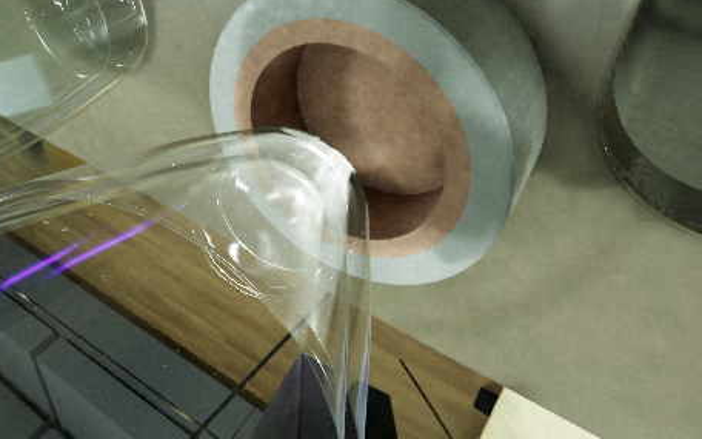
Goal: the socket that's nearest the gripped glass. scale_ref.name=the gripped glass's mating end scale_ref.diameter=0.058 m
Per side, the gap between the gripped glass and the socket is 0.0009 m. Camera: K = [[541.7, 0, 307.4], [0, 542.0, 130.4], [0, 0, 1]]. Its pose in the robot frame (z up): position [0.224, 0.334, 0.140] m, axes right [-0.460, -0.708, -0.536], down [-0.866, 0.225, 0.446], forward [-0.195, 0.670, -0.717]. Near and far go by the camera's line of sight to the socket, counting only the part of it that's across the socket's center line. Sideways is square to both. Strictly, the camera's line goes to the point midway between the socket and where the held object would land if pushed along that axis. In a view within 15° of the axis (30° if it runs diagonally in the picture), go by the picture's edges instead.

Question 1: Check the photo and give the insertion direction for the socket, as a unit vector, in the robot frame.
[0.00, 0.00, -1.00]
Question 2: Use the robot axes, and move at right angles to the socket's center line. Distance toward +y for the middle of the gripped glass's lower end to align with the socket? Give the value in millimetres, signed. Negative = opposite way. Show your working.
Move toward the bottom of the picture ≈ -1.2 mm, along [-0.93, -0.37, 0.00]
Move away from the viewer ≈ -18.1 mm, along [-0.37, 0.93, 0.00]
y: -1.2 × -0.37 + -18.1 × 0.93 = -16.4 mm
So: -16.4
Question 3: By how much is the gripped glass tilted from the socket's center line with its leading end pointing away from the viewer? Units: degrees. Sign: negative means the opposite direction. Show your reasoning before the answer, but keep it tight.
If it were straight, the gripped glass would be seen about 51° from end-on
It's seen about 34° from end-on
Its rear end leans 51 - 34 = 17° toward the viewer, so its leading end points away from the viewer
So: 17
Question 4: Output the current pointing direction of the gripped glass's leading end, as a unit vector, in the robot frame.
[-0.05, 0.30, -0.95]
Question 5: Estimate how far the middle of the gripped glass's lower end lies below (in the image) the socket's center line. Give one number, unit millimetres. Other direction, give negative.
1.2
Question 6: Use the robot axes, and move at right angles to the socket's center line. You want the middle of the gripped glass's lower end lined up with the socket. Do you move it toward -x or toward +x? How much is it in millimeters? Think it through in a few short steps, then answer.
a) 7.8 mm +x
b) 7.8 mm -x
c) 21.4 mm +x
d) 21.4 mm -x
Move toward the bottom of the picture ≈ -1.2 mm, along [-0.93, -0.37, 0.00]
Move away from the viewer ≈ -18.1 mm, along [-0.37, 0.93, 0.00]
x: -1.2 × -0.93 + -18.1 × -0.37 = 7.8 mm
So: a
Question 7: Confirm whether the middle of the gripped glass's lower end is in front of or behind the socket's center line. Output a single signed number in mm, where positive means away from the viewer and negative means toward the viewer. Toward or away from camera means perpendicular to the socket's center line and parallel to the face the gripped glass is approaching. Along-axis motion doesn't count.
18.1
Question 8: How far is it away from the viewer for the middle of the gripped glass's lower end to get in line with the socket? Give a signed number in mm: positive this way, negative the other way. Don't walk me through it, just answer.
-18.1
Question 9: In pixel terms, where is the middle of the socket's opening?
(338,148)
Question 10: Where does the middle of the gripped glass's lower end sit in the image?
(287,203)
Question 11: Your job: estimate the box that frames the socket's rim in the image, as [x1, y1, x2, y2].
[251, 43, 444, 239]
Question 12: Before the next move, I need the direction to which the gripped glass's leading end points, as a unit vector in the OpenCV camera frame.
[0.32, -0.31, 0.90]
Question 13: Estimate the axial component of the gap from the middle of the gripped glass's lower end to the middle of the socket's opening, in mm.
11.5 mm
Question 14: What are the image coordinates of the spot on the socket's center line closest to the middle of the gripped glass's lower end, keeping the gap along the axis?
(316,169)
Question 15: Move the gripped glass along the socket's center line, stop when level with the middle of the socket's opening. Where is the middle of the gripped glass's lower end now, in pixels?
(309,182)
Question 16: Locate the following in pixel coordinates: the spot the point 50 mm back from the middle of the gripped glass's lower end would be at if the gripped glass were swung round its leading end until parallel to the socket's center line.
(154,331)
